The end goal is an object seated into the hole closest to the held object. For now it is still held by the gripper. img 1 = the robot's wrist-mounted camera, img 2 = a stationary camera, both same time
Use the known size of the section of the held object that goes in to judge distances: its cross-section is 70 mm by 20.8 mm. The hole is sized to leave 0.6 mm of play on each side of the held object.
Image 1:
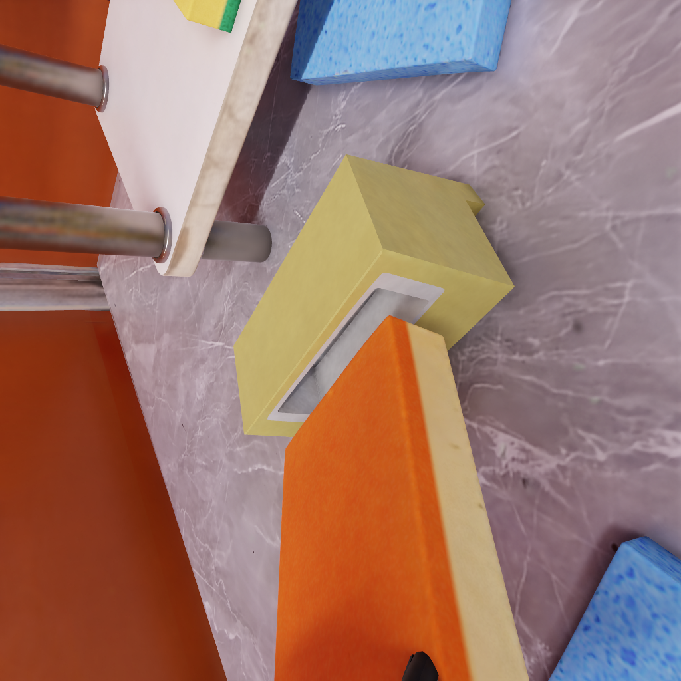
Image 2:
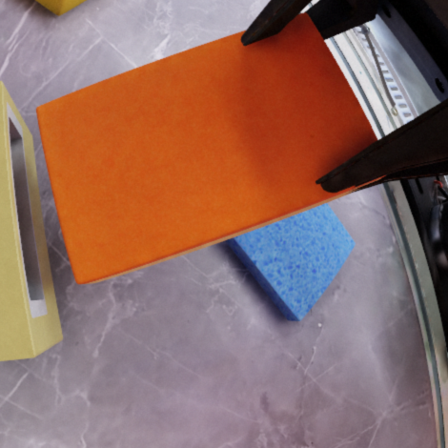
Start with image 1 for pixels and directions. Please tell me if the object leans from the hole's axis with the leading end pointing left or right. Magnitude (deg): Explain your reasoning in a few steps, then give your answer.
Leading end at (356, 395)
50 mm back along its center line: (369, 544)
If it were straight, that would be at (400, 553)
The difference has a component of 27.2 px left
At about 3.83 px/mm, that's 27.2 / 3.83 = 7.1 mm
Its back end leans asin(7.1 / 50) = 8° that way, so its leading end points right
Answer: Right, 8 degrees

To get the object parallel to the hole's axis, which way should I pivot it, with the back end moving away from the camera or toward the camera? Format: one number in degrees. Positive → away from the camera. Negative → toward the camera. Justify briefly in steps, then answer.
If it were straight, the object would be seen about 61° from end-on
It's seen about 49° from end-on
Its back end leans 61 - 49 = 12° toward the camera, so its leading end points away from the camera
Answer: 12

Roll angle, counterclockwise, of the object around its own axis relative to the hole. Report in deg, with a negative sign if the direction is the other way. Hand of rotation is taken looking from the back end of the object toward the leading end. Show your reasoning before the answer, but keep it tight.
Across its leading end, its midline runs from (328, 386) to (383, 404)
Matched to the hole, that would run from (328, 386) to (383, 404)
So it's rolled about 0°
Answer: 0

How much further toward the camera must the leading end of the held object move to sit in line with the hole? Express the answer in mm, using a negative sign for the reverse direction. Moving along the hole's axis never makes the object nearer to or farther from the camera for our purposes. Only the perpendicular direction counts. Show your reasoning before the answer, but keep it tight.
Image 1: leading end at (356, 395), hole at (346, 361)
Image 2: leading end at (60, 195), hole at (23, 208)
Let g be the gap along the axis, d the offset away from image 1's camera, and s the offset to the right in image 1
s ≈ 0.4 mm
In image 1 it looks 11.5 mm out along the axis: 0.84 g + 0.54 d = 11.5
In image 2 it looks -2.3 mm across the axis (down is positive): 0.92 d - 0.38 s = -2.3
Solving: g = 15.2 mm, d = -2.3 mm
Answer: -2.3
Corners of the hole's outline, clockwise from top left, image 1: (374, 286), (431, 300), (325, 416), (275, 412)
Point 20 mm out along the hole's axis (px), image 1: (360, 411)
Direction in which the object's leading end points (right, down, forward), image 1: [-0.04, -0.68, 0.73]
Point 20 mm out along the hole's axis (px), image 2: (74, 198)
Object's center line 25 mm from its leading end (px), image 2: (121, 173)
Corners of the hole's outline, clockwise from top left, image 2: (8, 114), (22, 137), (44, 300), (29, 300)
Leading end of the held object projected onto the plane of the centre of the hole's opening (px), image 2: (22, 202)
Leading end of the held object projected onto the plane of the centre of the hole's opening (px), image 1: (346, 357)
